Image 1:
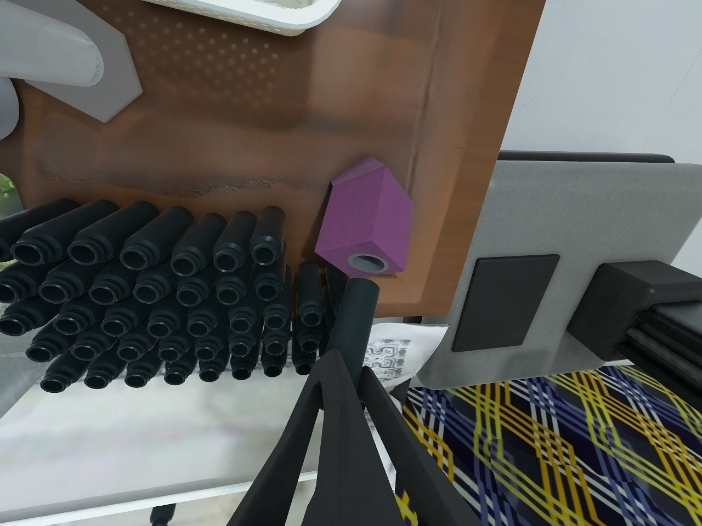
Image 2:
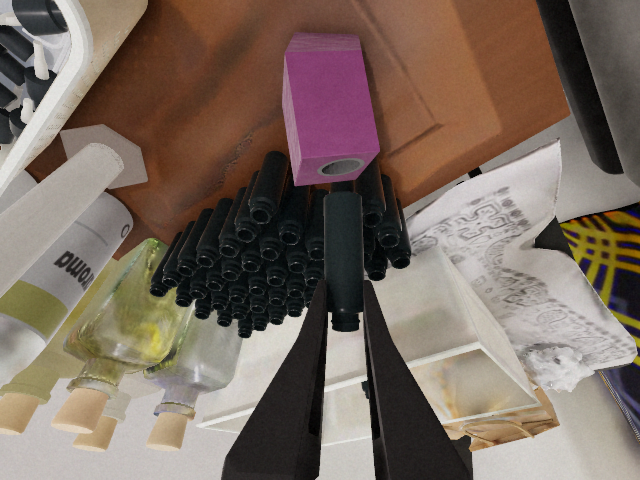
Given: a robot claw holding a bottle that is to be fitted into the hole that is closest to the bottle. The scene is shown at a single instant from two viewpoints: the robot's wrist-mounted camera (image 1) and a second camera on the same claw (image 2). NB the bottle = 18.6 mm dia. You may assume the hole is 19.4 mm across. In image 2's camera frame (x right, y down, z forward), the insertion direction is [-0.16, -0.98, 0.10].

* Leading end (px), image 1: (363, 285)
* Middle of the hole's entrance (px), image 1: (367, 263)
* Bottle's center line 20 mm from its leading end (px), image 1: (354, 318)
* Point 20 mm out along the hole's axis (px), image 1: (362, 295)
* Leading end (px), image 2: (342, 196)
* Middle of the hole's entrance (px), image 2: (340, 167)
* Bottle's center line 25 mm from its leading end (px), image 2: (343, 246)
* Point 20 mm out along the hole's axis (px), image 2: (347, 206)
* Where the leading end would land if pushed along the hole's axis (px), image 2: (337, 166)
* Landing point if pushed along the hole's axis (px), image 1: (368, 261)
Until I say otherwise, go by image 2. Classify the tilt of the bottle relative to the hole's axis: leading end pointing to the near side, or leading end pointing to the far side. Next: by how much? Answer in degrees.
Far side, 3.8°
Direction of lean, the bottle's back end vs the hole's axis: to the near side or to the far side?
Near side
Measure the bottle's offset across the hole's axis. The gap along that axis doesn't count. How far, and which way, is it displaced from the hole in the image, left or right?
2 mm left
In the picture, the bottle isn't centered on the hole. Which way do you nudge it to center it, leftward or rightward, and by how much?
Rightward, 2 mm
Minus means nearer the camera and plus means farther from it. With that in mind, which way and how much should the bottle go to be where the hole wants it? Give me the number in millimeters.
+2 mm
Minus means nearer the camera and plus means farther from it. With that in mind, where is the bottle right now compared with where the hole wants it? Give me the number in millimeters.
-2 mm
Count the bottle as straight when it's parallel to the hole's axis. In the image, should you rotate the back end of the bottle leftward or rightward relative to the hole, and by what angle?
Rightward, 8.1°
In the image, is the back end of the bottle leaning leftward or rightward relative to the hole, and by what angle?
Leftward, 8.1°
